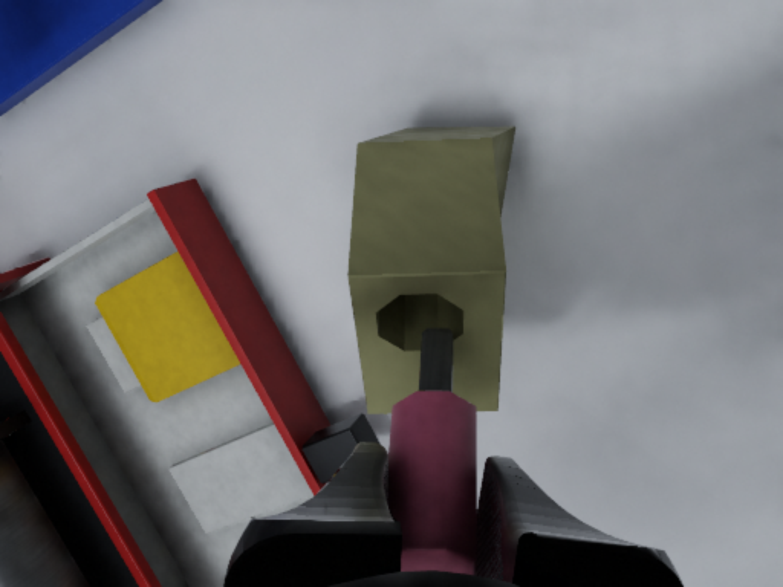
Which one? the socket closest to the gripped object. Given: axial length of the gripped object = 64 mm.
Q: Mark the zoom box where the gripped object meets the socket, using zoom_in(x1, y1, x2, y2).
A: zoom_in(240, 197, 630, 587)
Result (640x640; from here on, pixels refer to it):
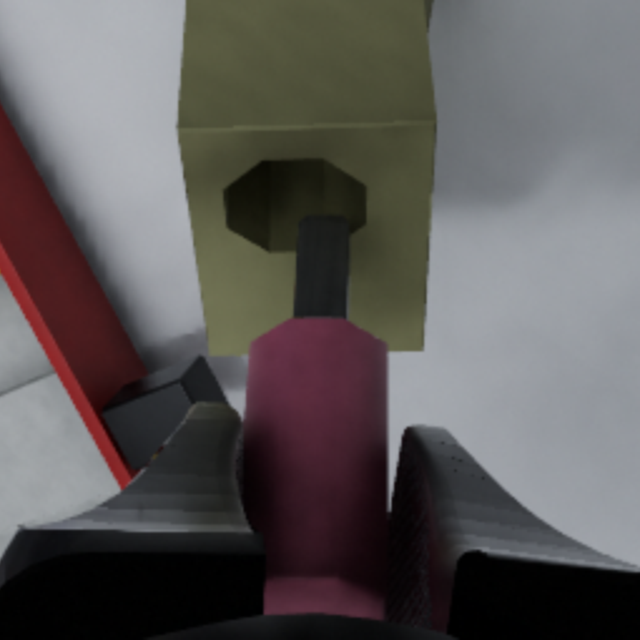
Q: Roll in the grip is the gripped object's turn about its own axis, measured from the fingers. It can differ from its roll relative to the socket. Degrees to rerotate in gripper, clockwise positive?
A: +7°
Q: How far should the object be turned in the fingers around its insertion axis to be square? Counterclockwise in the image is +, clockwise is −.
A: -7°
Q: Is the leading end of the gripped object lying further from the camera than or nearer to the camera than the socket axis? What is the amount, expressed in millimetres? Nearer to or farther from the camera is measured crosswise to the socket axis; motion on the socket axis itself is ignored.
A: Further, 4.3 mm
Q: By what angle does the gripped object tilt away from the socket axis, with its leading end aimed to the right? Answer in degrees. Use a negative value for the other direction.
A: +3
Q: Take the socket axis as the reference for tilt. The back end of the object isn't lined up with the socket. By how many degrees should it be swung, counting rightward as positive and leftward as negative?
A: +3°
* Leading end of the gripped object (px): x=325, y=225
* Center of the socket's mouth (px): x=295, y=207
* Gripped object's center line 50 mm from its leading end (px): x=313, y=513
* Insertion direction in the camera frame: [0.02, -0.73, 0.68]
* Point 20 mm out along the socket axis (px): x=296, y=310
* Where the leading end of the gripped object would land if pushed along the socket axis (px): x=325, y=224
